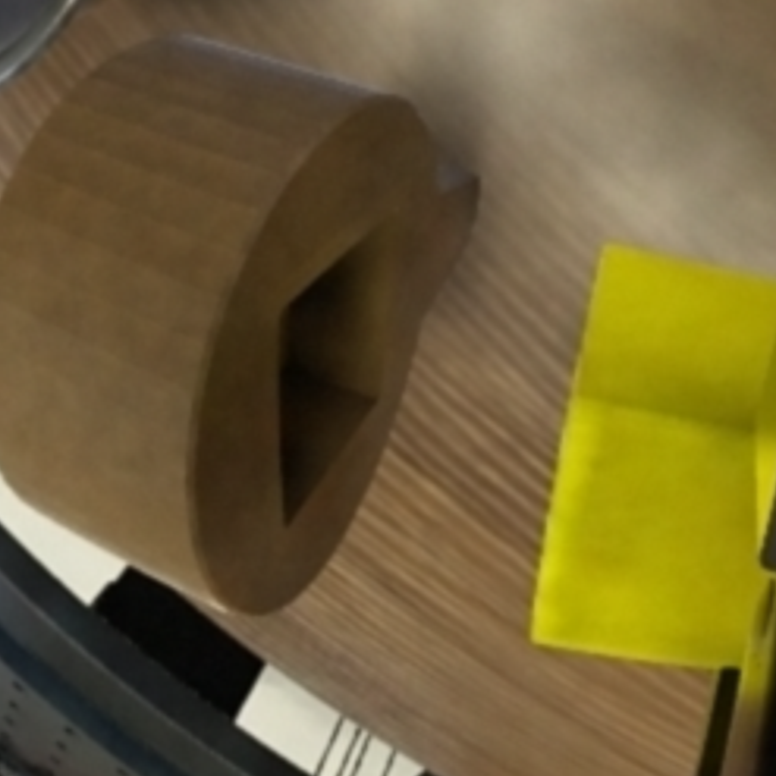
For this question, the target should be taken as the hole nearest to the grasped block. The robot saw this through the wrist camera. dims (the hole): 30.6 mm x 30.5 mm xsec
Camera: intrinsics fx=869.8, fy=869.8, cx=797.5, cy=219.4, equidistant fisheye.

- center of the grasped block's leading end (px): (562, 435)
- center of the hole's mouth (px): (338, 363)
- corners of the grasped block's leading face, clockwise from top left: (604, 238), (526, 645), (558, 456), (569, 402)
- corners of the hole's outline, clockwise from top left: (277, 313), (399, 205), (381, 397), (284, 531)
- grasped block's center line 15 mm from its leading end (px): (713, 465)
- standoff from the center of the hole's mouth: 30.8 mm
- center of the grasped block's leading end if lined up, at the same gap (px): (575, 441)
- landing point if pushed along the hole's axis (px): (281, 340)

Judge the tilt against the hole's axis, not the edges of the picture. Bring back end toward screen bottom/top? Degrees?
Toward screen bottom, 5°

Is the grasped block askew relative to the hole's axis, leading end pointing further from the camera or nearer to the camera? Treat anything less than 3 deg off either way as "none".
nearer

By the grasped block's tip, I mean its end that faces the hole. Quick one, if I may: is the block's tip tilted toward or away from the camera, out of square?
Toward

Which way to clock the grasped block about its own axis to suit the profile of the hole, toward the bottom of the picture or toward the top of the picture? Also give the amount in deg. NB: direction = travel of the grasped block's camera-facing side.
0 deg

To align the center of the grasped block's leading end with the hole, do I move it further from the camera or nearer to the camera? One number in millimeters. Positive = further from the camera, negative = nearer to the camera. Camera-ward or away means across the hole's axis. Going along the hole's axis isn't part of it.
18.4
